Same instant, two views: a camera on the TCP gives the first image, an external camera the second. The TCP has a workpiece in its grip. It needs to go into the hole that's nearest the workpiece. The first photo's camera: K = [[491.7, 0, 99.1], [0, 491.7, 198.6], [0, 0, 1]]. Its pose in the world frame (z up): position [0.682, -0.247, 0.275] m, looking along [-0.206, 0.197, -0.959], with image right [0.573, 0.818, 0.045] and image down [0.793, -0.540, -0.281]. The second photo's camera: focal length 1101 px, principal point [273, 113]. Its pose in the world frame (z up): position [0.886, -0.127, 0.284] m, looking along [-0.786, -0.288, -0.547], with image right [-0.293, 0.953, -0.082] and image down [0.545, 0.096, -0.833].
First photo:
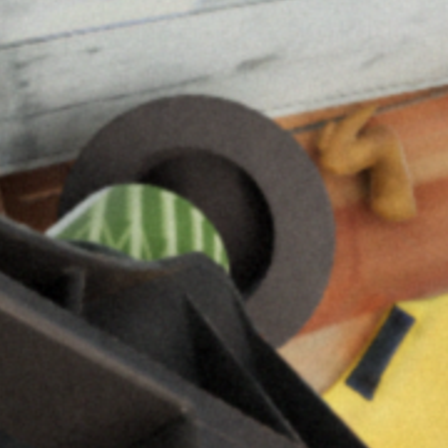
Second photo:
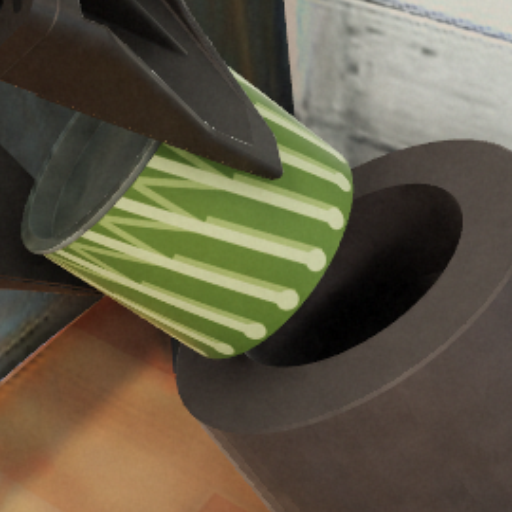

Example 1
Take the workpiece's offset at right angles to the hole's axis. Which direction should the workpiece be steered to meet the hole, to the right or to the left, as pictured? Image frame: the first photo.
It should be steered to the right.
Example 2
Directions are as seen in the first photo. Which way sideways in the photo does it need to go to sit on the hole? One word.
right
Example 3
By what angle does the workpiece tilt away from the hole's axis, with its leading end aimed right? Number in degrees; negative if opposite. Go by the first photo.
1
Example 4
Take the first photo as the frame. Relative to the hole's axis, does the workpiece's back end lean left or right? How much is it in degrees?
left, 1°
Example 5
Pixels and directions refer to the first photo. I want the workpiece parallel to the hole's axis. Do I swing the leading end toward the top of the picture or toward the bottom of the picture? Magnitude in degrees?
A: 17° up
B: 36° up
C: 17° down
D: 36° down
C
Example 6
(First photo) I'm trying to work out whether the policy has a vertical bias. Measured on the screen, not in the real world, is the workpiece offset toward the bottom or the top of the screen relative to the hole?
Bottom
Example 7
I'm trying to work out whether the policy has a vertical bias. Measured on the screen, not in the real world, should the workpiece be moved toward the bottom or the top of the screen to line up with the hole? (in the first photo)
Top
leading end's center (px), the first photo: [140, 266]
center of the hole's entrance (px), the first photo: [181, 234]
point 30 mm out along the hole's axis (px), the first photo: [163, 242]
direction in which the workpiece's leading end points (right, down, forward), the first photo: [0.35, -0.31, 0.88]
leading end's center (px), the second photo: [266, 249]
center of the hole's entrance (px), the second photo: [346, 269]
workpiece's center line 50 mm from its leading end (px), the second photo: [122, 148]
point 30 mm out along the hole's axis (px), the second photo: [287, 184]
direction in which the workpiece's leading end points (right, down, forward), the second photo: [0.72, 0.56, 0.40]
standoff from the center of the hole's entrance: 14.0 mm
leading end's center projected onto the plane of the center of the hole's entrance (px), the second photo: [293, 286]
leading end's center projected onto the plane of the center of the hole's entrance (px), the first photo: [150, 261]
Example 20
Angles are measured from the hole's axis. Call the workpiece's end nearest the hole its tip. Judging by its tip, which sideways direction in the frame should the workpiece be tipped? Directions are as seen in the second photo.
Left
